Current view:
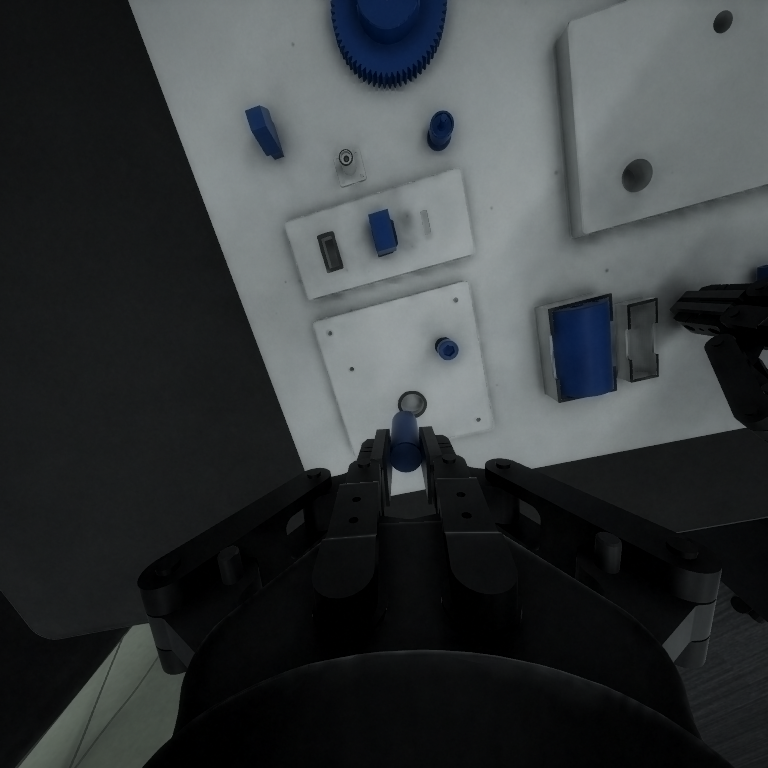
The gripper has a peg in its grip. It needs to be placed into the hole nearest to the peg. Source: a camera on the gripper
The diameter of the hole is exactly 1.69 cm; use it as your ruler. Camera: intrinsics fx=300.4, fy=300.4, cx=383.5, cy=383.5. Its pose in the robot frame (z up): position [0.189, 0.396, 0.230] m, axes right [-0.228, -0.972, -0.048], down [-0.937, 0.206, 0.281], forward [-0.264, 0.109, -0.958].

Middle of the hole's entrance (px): [412, 404]
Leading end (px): [404, 422]
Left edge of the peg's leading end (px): [391, 423]
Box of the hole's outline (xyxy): [401, 394, 423, 415]
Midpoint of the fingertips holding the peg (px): [405, 450]
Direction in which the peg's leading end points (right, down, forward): [0.05, -0.21, 0.98]
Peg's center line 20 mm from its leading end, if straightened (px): [404, 436]
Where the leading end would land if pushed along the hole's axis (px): [403, 404]
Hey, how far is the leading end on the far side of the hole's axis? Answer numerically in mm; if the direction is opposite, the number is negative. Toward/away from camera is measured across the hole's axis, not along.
-0.8
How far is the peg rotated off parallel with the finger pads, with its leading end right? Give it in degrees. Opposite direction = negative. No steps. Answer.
0
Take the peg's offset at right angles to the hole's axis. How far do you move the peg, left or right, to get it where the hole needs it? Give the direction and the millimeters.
6.6 mm right
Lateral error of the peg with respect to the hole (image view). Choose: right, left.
Left
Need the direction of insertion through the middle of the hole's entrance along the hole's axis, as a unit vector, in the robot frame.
[0.00, 0.00, -1.00]
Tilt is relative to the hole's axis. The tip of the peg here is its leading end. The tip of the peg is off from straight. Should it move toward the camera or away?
toward
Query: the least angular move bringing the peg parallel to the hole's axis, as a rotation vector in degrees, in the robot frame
[-1, -4, 0]
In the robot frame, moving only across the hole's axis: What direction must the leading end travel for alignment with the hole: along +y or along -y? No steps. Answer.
-y
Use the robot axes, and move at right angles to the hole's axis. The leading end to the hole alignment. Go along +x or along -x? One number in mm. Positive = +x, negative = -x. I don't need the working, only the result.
-1.6
